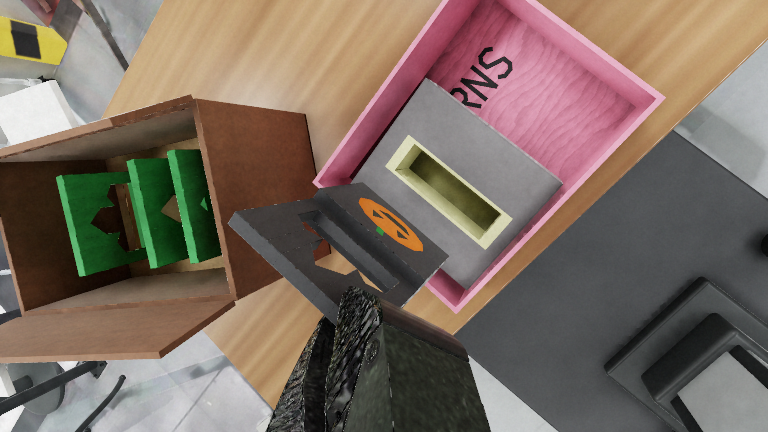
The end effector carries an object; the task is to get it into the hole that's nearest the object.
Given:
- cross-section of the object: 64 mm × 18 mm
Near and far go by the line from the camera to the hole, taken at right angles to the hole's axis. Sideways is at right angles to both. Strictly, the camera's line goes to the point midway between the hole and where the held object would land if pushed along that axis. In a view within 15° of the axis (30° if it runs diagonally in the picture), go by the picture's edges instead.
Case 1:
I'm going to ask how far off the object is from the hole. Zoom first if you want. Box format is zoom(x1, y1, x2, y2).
zoom(230, 70, 560, 400)
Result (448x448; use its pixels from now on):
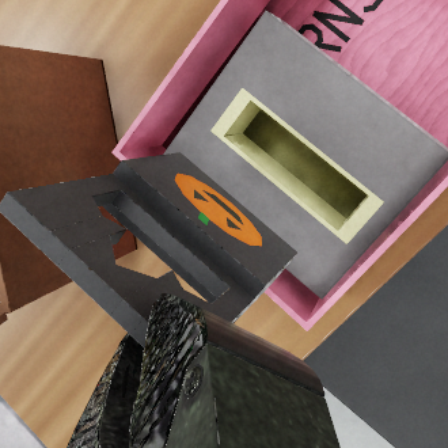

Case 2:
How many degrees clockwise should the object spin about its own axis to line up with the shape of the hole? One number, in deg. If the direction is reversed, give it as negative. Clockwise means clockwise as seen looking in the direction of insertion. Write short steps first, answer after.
Across its leading end, its midline runs from (168, 168) to (284, 268)
Matched to the hole, that would run from (168, 168) to (284, 269)
So it's rolled about 0°
Answer: 0

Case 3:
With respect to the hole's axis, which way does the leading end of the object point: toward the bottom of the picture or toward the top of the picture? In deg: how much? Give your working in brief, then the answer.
Leading end at (224, 217)
50 mm back along its center line: (178, 239)
If it were straight, that would be at (180, 242)
The difference has a component of 3.5 px toward the top of the picture
At about 2.97 px/mm, that's 3.5 / 2.97 = 1.2 mm
Its back end leans asin(1.2 / 50) = 1° that way, so its leading end points toward the bottom of the picture
Answer: Down, 1°

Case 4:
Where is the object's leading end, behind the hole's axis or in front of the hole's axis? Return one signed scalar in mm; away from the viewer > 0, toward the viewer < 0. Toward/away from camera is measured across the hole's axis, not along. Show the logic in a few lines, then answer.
Leading end at (224, 217), hole at (294, 165)
Gap along the axis ≈ 28.6 mm
Pushed straight in, it lands at (243, 206)
Its miss has a component of 63.8 px away from the viewer
Scale that way ≈ 2.17 px/mm
Offset = 63.8 / 2.17 = 29.4 mm
Answer: 29.4

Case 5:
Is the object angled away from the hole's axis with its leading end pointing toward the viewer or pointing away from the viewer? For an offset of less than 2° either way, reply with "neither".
neither
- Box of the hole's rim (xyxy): [223, 99, 369, 231]
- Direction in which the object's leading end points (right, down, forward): [0.34, -0.12, 0.93]
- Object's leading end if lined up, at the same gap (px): (279, 171)
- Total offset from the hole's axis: 30.1 mm
